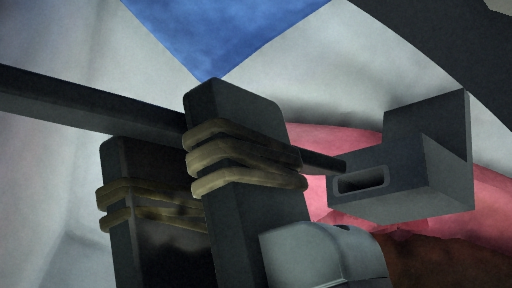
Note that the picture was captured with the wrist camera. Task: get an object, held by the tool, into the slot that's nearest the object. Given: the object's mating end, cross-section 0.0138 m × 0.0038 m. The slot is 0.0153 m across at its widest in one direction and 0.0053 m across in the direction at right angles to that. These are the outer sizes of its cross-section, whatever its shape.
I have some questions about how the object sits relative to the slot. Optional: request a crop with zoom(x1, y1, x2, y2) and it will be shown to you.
zoom(290, 100, 430, 240)
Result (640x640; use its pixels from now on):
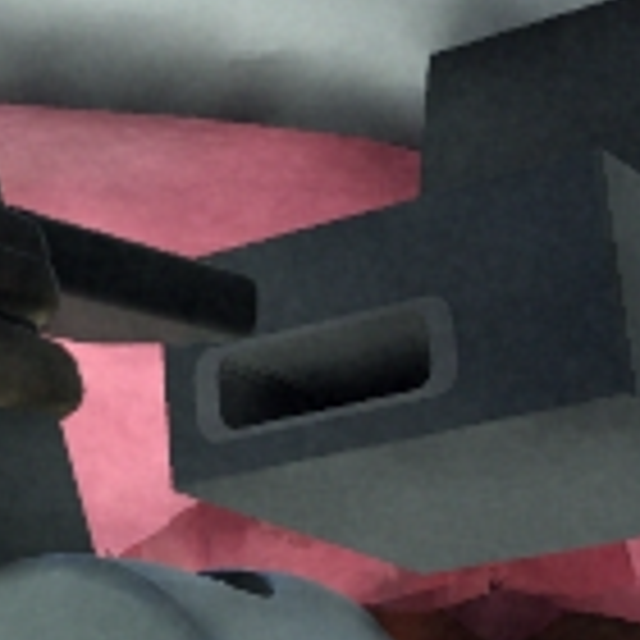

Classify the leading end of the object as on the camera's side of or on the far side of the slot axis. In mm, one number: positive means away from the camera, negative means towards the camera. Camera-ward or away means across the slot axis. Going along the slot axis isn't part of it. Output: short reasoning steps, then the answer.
Leading end at [184, 314], slot at [320, 370]
Gap along the axis ≈ 15.4 mm
Pushed straight in, it lands at [313, 369]
Its miss has a component of 7.3 px away from the camera
Scale that way ≈ 13.47 px/mm
Offset = 7.3 / 13.47 = 0.5 mm
Answer: +0.5

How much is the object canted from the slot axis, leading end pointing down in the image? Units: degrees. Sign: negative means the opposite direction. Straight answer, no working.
-5

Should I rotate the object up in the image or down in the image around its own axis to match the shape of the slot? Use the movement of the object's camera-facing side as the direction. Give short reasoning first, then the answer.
Across its leading end, its midline runs from [183, 346] to [185, 282]
Matched to the slot, that would run from [188, 345] to [180, 283]
So it's rolled about 10° down in the image
Answer: Up
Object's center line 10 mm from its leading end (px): [94, 292]
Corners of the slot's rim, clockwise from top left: [215, 356], [425, 305], [434, 386], [221, 432]
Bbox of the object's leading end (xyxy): [101, 279, 271, 348]
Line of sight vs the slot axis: 32°
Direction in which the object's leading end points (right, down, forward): [0.61, 0.16, 0.77]
